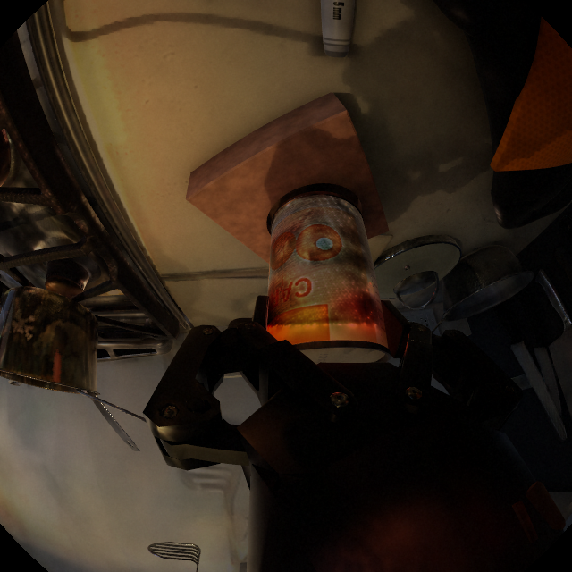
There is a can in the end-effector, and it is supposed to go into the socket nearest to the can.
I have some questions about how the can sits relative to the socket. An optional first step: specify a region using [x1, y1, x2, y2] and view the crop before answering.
[150, 110, 460, 420]
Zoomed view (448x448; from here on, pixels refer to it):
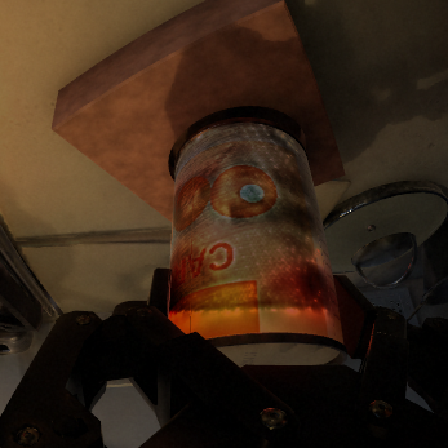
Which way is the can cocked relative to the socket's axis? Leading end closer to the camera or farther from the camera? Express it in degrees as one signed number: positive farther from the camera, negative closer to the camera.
6
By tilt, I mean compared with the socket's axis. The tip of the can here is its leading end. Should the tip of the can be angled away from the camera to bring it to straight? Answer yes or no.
no
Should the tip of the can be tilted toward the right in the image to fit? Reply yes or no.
no
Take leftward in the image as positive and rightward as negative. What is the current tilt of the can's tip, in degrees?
-7°
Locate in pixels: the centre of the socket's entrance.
(238, 159)
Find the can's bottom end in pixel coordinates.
(241, 170)
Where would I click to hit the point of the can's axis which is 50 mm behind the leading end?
(248, 246)
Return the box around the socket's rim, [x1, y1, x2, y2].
[168, 106, 306, 200]
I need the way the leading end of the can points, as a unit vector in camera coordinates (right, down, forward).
[0.01, -0.85, 0.52]
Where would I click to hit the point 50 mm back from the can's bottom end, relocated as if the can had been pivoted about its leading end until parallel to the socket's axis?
(261, 249)
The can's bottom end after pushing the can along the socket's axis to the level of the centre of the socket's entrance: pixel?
(239, 159)
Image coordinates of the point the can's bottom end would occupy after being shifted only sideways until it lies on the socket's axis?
(241, 170)
